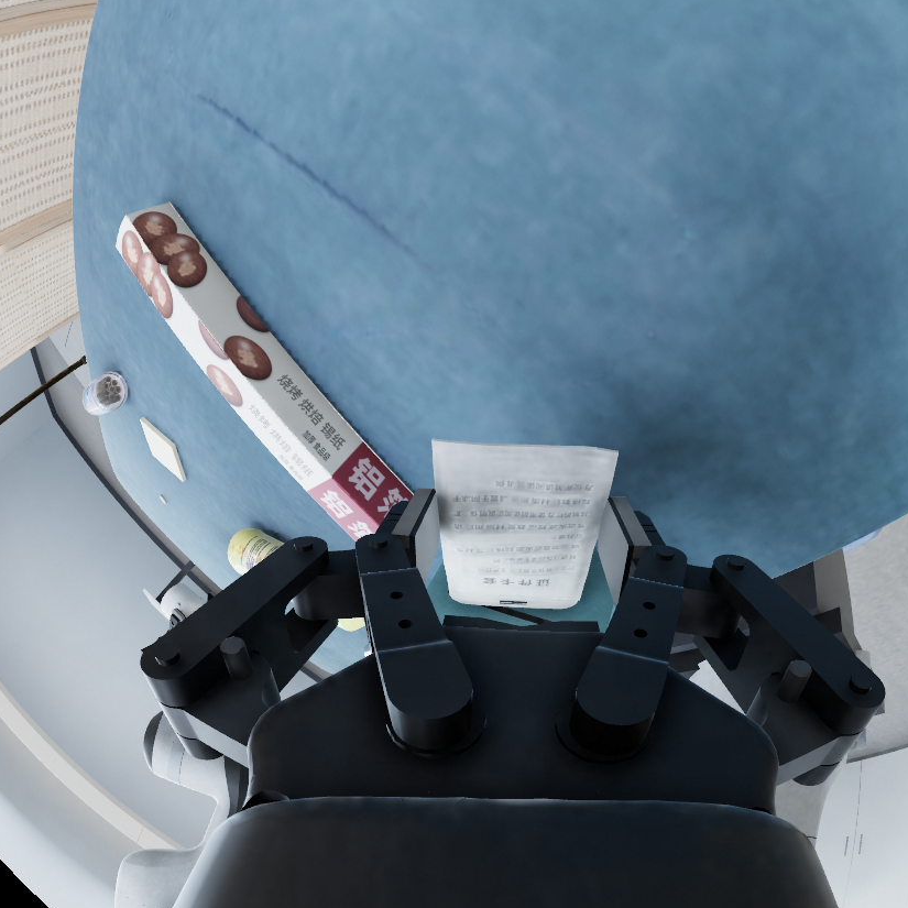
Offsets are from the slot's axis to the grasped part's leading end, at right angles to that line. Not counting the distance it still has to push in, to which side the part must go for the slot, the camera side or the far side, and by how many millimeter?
To the camera side, 1.9 mm.

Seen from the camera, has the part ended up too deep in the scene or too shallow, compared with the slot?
Too deep

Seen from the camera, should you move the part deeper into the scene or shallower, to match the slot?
Shallower

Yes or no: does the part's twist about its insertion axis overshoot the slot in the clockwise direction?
No
